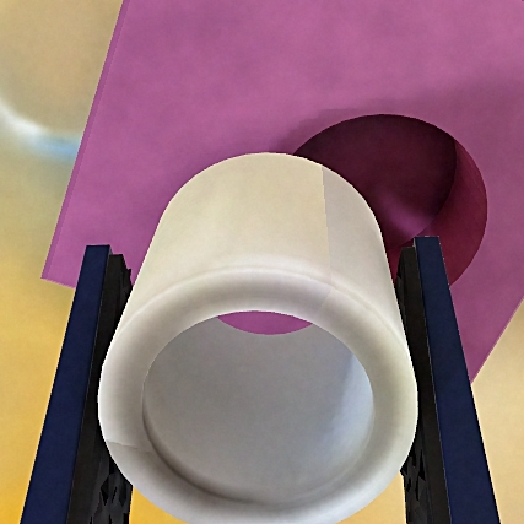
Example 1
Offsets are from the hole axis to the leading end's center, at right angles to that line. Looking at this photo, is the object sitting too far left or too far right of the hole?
It's sitting too far left.
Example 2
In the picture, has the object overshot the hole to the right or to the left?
It has overshot to the left.
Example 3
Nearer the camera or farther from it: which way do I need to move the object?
Farther from it.
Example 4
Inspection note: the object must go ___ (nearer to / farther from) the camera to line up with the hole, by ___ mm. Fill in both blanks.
Farther from, 6.3 mm
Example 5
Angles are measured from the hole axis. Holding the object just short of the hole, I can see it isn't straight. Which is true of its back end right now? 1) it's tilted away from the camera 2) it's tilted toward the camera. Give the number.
2
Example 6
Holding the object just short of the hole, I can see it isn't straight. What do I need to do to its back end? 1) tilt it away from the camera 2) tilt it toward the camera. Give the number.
1
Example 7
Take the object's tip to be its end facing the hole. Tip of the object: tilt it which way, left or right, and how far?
2.5° to the left
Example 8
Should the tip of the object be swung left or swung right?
It should be swung left.
